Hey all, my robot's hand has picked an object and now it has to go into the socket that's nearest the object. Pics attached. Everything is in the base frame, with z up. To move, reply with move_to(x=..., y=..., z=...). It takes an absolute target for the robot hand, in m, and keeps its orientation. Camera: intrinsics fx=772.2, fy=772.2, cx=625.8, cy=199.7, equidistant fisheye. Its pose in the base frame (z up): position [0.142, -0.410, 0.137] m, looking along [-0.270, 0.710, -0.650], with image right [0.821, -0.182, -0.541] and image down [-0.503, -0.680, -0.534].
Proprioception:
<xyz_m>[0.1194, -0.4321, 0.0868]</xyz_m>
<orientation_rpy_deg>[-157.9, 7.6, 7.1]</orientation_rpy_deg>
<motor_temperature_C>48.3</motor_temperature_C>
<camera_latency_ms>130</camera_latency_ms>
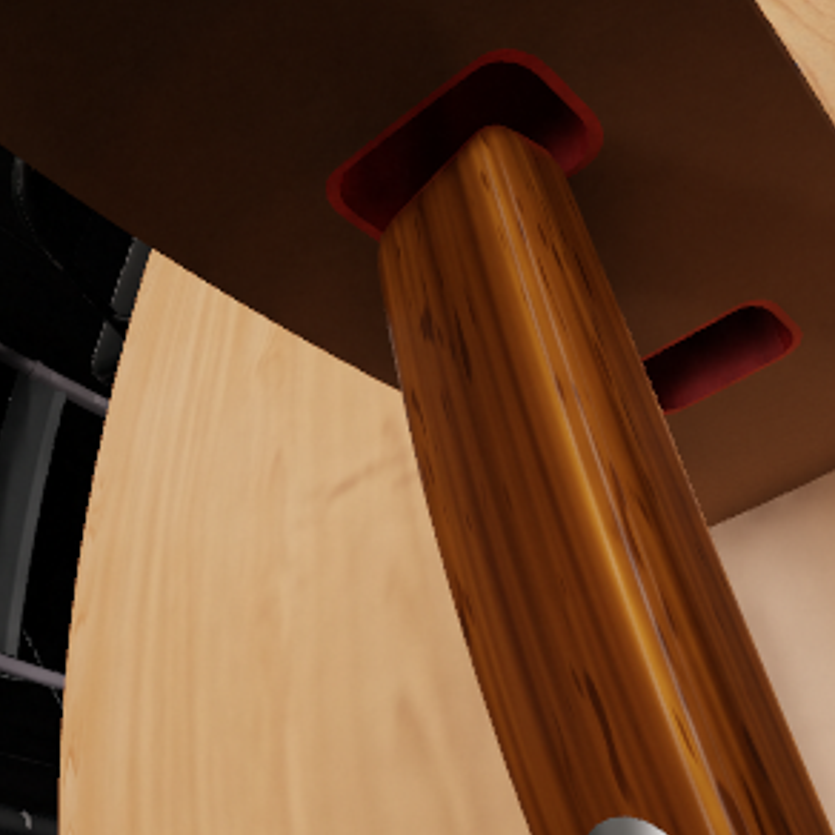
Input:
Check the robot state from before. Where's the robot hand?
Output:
[0.1194, -0.4321, 0.0868]
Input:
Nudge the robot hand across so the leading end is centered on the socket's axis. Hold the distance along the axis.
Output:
move_to(x=0.1197, y=-0.4321, z=0.0865)
